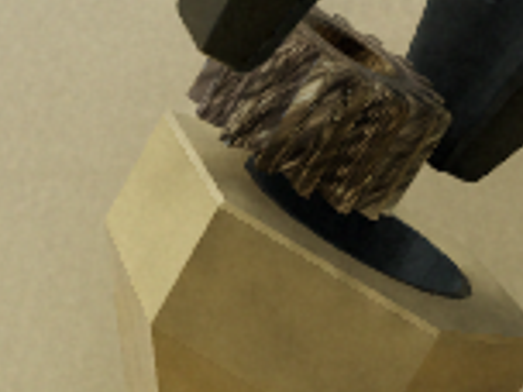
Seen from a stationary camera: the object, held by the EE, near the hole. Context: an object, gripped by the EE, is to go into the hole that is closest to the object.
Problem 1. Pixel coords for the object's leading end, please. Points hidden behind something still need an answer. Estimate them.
[292, 150]
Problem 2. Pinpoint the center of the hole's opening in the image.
[359, 225]
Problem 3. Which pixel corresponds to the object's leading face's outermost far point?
[310, 126]
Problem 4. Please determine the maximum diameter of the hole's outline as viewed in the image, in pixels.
236 px
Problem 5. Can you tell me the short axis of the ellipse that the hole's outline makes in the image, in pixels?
53 px
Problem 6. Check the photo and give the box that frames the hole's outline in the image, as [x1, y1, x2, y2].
[256, 161, 460, 292]
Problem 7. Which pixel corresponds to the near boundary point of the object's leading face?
[271, 177]
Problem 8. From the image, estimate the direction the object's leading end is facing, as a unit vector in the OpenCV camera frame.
[-0.52, 0.80, 0.31]
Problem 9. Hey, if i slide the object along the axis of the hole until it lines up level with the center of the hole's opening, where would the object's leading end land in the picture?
[273, 182]
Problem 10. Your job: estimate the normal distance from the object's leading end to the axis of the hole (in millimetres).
9.2 mm
